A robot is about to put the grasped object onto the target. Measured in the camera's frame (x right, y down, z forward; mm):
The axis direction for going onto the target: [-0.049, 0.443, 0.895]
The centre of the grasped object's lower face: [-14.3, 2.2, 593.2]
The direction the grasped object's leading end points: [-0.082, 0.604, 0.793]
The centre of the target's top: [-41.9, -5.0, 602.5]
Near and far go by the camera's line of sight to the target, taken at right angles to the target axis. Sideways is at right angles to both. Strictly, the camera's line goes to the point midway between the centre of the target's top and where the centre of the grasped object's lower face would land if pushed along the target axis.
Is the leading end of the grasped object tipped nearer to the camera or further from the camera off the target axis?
nearer
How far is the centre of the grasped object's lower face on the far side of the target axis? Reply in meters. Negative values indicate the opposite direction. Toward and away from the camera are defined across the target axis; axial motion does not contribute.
-0.011
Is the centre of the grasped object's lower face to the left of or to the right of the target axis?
right
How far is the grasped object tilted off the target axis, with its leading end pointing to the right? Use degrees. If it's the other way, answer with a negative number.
-2
